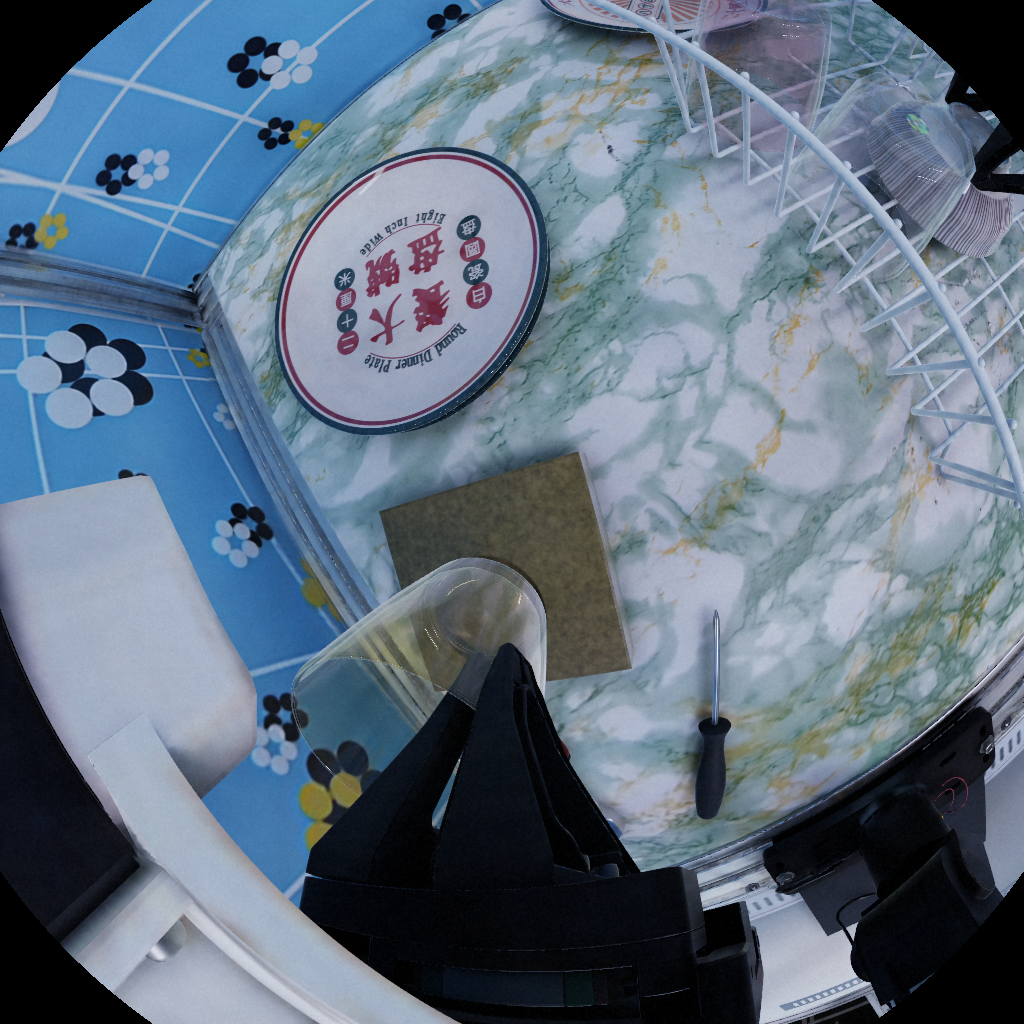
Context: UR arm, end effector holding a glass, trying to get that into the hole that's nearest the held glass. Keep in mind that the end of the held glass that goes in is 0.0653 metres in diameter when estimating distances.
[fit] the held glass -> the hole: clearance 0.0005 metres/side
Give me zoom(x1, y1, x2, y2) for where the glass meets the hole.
zoom(340, 450, 720, 830)
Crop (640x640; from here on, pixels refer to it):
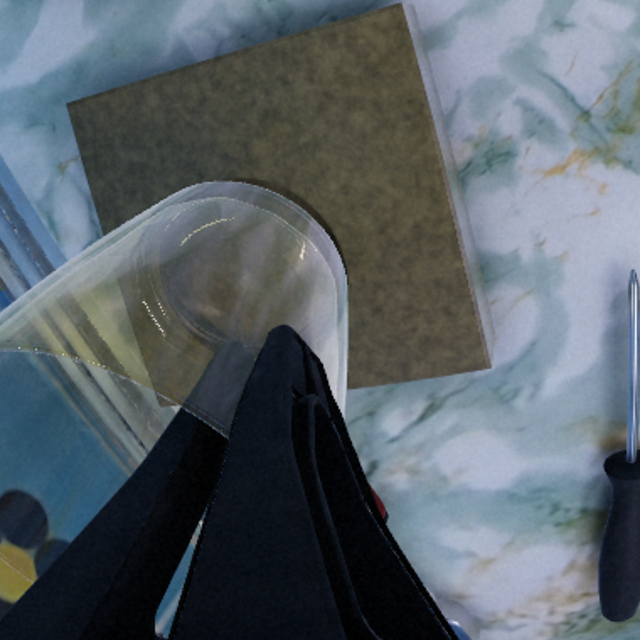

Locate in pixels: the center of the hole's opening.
[249, 276]

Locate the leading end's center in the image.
[240, 277]

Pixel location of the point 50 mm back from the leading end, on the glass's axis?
[178, 388]

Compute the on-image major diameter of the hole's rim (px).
200 px

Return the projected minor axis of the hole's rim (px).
175 px

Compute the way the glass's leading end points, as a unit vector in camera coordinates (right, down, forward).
[0.22, -0.30, 0.93]

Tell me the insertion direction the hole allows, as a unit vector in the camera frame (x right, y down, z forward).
[0.30, -0.11, 0.95]

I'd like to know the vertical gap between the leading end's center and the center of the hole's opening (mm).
31.2 mm

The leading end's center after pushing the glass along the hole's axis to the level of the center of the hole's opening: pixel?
[276, 245]

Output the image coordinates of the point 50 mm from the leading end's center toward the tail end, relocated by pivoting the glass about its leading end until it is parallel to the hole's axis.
[158, 348]

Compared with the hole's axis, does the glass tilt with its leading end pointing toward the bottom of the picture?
no

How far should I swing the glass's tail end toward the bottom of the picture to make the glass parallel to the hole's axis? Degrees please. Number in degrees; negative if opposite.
-11

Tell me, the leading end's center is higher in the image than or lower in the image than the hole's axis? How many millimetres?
higher, 11.6 mm

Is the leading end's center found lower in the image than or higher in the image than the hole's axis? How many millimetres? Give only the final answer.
higher, 11.6 mm

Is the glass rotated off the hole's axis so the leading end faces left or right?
left

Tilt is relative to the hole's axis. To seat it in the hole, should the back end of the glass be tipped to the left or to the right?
left
